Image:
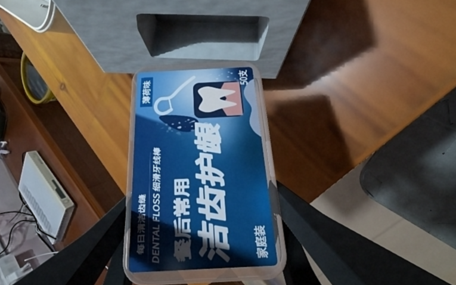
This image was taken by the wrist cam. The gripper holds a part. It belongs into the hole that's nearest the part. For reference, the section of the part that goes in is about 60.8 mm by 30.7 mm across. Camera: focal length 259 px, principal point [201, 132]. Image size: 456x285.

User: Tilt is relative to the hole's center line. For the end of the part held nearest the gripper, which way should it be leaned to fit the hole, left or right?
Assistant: left
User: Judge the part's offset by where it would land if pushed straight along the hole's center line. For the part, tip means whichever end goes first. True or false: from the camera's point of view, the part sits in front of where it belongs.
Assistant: False
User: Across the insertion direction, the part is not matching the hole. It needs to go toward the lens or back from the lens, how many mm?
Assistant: Toward the lens, 7.4 mm.
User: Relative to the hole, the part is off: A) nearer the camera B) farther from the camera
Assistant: B
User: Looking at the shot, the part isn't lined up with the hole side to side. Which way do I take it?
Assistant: Right
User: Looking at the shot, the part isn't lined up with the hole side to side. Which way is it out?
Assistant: Left
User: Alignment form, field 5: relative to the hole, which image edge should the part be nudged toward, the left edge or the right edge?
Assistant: Right edge
